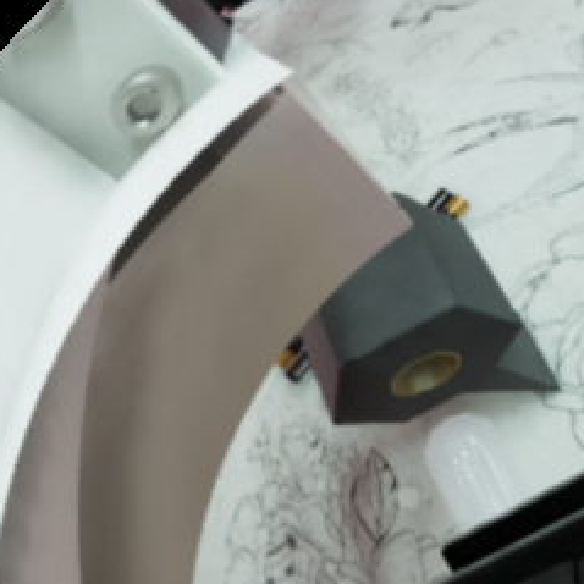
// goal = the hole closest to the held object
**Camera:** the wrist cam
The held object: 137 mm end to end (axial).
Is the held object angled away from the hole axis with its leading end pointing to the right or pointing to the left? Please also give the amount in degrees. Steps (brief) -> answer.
Leading end at (448, 420)
20 mm back along its center line: (487, 497)
If it were straight, that would be at (485, 497)
The difference has a component of 1.6 px to the right
At about 4.43 px/mm, that's 1.6 / 4.43 = 0.4 mm
Its back end leans asin(0.4 / 20) = 1° that way, so its leading end points to the left
Final answer: 1° left

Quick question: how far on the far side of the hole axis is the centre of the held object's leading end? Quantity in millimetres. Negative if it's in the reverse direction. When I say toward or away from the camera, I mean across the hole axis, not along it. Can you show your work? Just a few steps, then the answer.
Leading end at (448, 420), hole at (426, 374)
Gap along the axis ≈ 21.5 mm
Pushed straight in, it lands at (413, 347)
Its miss has a component of 29.9 px nearer to the camera
Scale that way ≈ 1.67 px/mm
Offset = 29.9 / 1.67 = 17.9 mm
Final answer: -17.9

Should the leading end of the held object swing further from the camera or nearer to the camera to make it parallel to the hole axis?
Further
